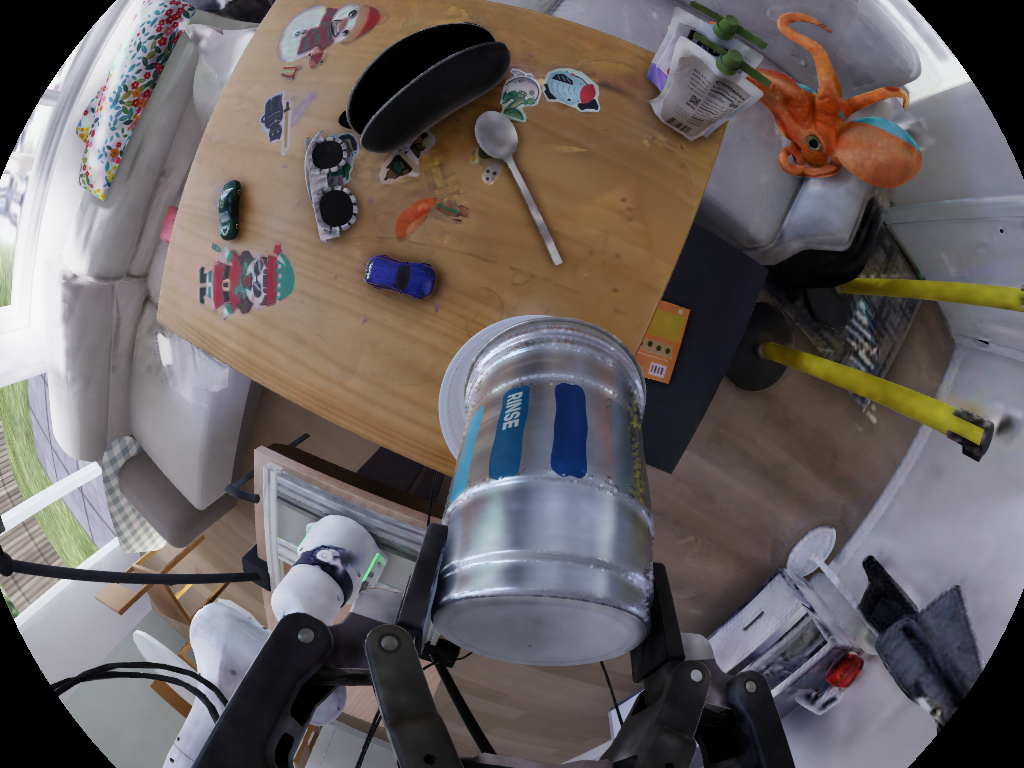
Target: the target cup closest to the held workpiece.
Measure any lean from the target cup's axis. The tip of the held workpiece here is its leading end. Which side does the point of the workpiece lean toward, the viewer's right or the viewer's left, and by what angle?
The viewer's right, 4.5°
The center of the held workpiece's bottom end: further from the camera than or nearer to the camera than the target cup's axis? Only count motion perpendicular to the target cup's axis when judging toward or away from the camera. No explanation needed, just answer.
Nearer
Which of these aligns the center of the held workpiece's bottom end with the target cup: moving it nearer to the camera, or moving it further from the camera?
Further
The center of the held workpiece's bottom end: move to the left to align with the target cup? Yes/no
Yes
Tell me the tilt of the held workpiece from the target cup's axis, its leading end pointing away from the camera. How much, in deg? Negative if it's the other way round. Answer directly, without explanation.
-18.4
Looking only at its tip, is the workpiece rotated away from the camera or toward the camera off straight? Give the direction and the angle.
Toward the camera, 18.4°
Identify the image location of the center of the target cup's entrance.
(534, 414)
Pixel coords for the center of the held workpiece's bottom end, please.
(554, 401)
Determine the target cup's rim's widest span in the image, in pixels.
183 px
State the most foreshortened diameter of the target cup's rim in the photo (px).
173 px
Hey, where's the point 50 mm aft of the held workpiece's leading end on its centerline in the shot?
(551, 470)
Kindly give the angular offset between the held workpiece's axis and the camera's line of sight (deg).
35.2°
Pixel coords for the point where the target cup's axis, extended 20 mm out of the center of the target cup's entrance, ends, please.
(534, 426)
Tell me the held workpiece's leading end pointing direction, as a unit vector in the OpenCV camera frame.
[0.11, -0.54, 0.84]
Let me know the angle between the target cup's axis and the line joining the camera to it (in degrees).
18.6°
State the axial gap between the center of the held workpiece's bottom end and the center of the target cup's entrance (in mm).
23.3 mm
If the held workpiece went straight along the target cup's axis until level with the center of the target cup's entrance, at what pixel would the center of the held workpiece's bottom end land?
(552, 390)
